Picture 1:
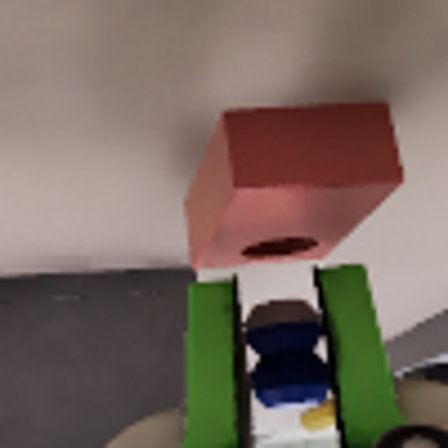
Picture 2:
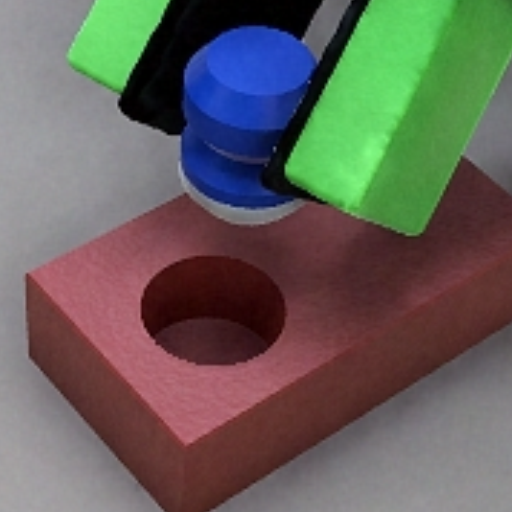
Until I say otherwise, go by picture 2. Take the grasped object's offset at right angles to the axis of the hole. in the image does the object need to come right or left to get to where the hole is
left
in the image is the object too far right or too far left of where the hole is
too far right
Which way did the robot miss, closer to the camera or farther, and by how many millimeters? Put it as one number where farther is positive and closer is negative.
+5.9 mm
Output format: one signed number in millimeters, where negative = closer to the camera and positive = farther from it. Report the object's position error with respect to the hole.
5.9
